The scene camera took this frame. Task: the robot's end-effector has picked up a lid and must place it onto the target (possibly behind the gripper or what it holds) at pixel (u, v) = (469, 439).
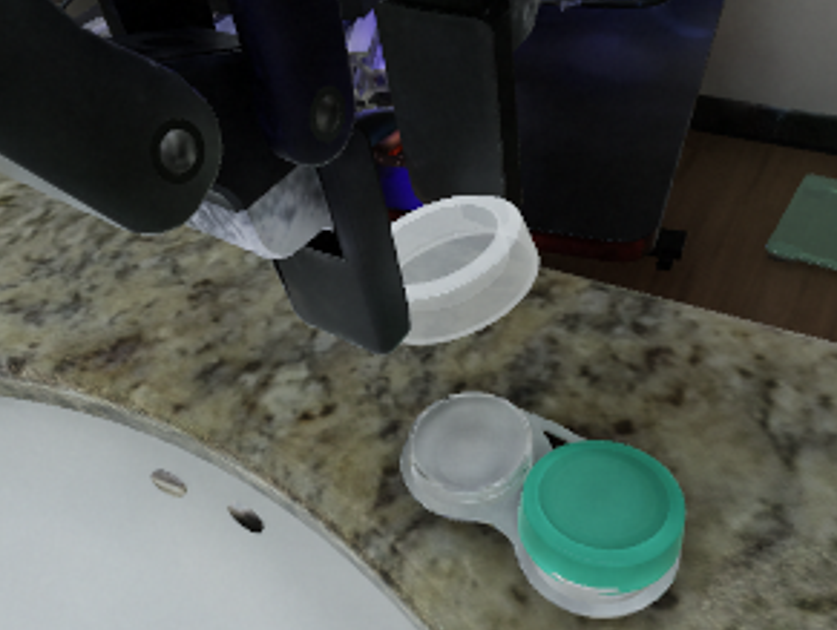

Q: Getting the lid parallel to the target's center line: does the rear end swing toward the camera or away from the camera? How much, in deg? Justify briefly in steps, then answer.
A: If it were straight, the lid would be seen about 50° from end-on
It's seen about 57° from end-on
Its rear end leans 57 - 50 = 7° away from the camera, so its leading end points toward the camera
=> Toward, 7°

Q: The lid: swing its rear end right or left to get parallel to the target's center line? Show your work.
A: Leading end at (452, 284)
10 mm back along its center line: (433, 237)
If it were straight, that would be at (446, 238)
The difference has a component of 13.5 px left
At about 5.95 px/mm, that's 13.5 / 5.95 = 2.3 mm
Its rear end leans asin(2.3 / 10) = 13° that way, so its leading end points right
=> Right

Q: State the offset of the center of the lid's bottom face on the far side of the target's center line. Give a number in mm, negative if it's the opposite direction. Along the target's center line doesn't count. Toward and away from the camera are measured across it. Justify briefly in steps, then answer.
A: Leading end at (452, 284), target at (469, 439)
Gap along the axis ≈ 36.9 mm
Pushed straight on, it lands at (468, 414)
Its miss has a component of 25.3 px away from the camera
Scale that way ≈ 3.63 px/mm
Offset = 25.3 / 3.63 = 7.0 mm
=> 7.0

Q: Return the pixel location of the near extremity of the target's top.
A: (475, 493)

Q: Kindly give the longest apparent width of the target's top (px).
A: 126 px

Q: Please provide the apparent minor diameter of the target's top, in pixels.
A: 101 px

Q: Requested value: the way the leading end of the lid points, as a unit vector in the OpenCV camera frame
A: [0.33, 0.66, 0.67]

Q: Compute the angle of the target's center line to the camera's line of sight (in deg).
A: 37°

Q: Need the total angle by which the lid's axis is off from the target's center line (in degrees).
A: 15°
